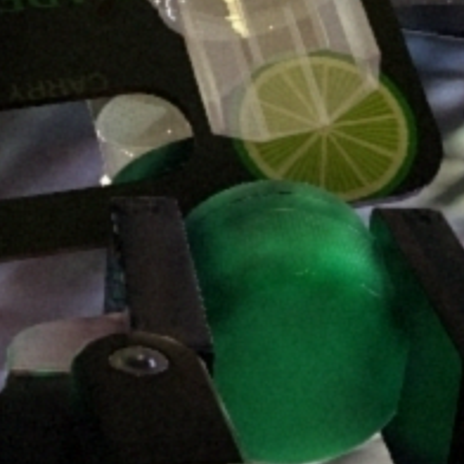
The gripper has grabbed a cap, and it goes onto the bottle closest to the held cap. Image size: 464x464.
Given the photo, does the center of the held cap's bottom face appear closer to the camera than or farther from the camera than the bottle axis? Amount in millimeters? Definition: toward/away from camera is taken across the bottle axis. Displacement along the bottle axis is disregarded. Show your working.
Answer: Leading end at (266, 273), bottle at (294, 94)
Gap along the axis ≈ 15.5 mm
Pushed straight on, it lands at (232, 159)
Its miss has a component of 43.4 px farther from the camera
Scale that way ≈ 3.82 px/mm
Offset = 43.4 / 3.82 = 11.4 mm
Answer: farther, 11.4 mm
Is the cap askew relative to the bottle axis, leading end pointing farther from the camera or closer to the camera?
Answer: farther
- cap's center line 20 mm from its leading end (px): (293, 374)
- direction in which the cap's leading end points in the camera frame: [0.03, -0.50, 0.87]
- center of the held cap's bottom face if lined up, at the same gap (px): (333, 213)
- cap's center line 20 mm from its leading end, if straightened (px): (315, 433)
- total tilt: 35°
